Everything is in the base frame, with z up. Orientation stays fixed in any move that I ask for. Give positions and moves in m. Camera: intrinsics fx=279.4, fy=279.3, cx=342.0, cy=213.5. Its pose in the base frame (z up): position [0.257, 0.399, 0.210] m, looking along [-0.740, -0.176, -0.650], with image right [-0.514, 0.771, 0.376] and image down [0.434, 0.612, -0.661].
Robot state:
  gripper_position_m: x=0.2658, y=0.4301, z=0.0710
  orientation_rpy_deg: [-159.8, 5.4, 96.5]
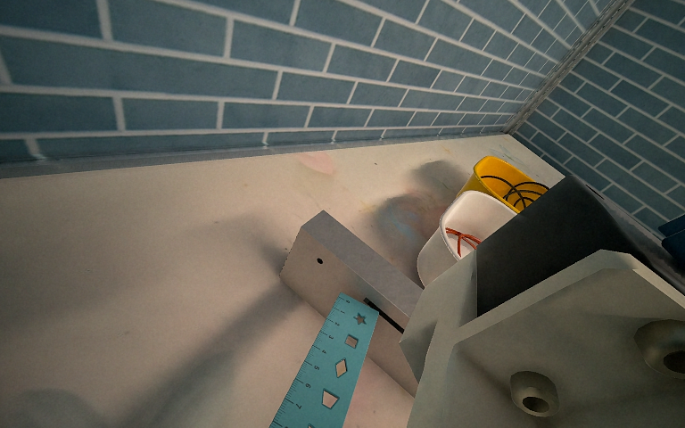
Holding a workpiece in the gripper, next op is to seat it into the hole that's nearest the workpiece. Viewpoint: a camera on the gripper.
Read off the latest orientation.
[-159.8, 5.4, 96.5]
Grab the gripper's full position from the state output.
x=0.2658, y=0.4301, z=0.0710
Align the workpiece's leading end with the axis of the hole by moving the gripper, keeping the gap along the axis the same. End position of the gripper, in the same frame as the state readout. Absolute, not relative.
x=0.2658, y=0.4509, z=0.0731
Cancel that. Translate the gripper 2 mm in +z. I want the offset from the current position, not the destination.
x=0.0000, y=0.0000, z=0.0020
